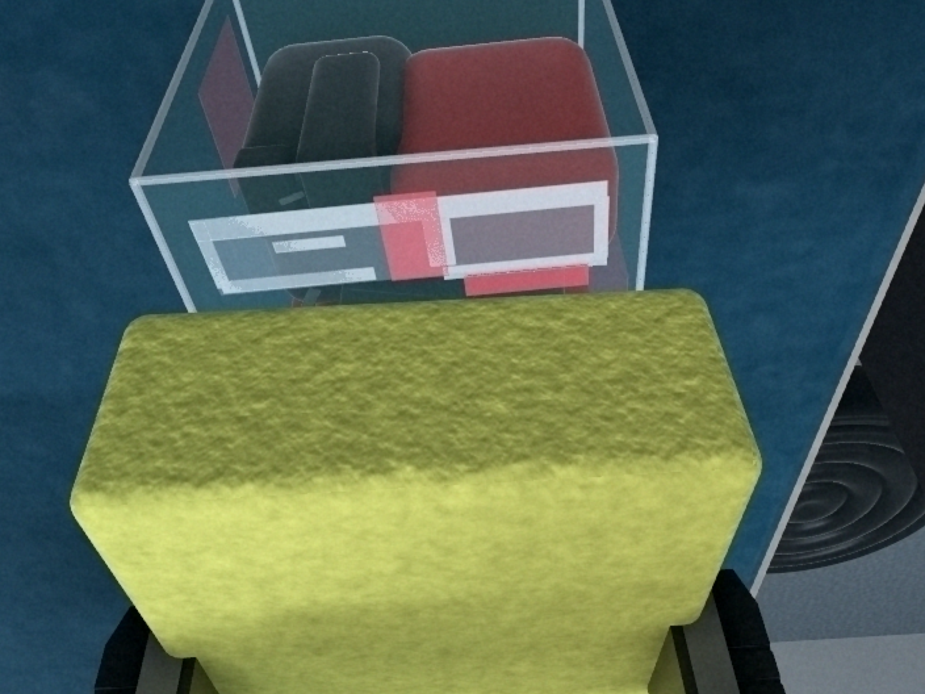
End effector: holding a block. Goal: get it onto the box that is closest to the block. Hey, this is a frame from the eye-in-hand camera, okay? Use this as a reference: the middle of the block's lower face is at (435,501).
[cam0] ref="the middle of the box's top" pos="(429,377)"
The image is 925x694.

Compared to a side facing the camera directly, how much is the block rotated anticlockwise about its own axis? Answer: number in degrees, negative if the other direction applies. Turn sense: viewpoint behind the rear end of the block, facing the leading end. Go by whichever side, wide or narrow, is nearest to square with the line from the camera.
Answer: 1.6
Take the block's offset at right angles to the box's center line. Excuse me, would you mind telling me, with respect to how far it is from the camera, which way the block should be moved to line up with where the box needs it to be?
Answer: Farther from the camera
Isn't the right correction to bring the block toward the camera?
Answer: No
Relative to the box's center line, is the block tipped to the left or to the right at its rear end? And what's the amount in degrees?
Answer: right, 1.0°
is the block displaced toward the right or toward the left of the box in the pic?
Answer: toward the right
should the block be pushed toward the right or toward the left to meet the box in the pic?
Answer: toward the left
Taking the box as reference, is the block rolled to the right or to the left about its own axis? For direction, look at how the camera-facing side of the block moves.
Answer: right
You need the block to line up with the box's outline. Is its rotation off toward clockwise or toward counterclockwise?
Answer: It's off toward clockwise.
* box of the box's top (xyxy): [121, 135, 662, 528]
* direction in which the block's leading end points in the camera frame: [-0.06, -0.69, 0.73]
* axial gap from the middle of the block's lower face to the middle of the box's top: 29 mm
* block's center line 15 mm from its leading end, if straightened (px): (435,593)
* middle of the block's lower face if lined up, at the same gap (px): (430,518)
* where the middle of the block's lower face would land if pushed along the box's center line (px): (434,360)
